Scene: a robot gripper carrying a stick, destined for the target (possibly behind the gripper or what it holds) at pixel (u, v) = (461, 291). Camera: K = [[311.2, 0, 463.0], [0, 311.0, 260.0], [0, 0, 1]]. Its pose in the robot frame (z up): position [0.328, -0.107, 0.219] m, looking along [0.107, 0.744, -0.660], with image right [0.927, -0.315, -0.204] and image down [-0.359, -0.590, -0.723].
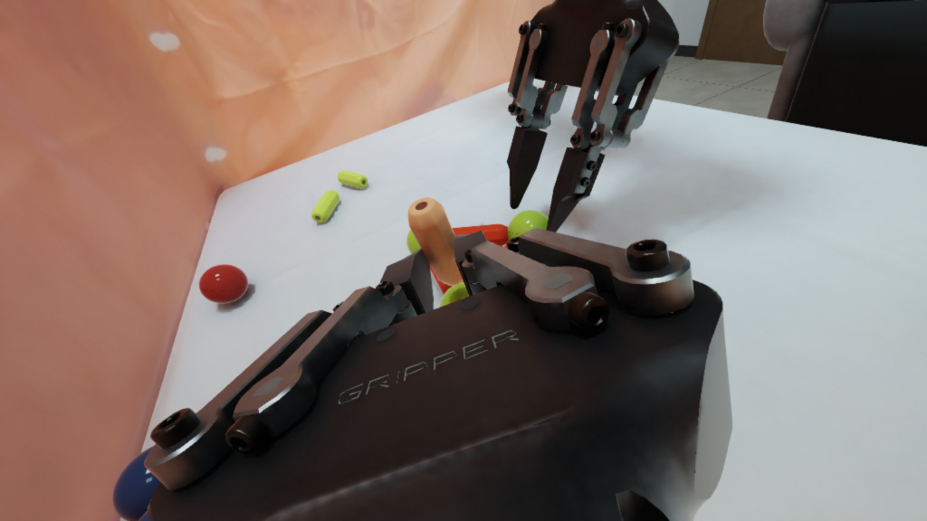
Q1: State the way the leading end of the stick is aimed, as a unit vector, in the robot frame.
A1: [0.10, 0.02, -1.00]
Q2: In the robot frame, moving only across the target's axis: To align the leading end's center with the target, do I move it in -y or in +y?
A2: +y
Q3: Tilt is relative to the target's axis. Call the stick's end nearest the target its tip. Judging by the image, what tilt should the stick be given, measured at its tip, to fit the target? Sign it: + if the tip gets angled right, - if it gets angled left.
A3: -5°
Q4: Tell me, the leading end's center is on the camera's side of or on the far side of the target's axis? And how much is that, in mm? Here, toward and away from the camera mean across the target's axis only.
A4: camera's side, 3 mm
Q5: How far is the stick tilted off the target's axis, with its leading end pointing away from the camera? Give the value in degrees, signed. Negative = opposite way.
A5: 1
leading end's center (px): [455, 277]
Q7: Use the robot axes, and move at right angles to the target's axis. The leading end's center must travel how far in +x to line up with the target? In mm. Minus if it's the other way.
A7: 1
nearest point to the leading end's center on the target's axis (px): [455, 273]
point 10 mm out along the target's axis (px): [457, 280]
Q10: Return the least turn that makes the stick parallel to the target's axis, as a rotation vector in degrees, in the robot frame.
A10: [-1, 6, 0]
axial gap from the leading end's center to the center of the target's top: 15 mm
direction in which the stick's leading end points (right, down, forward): [0.29, 0.67, 0.68]
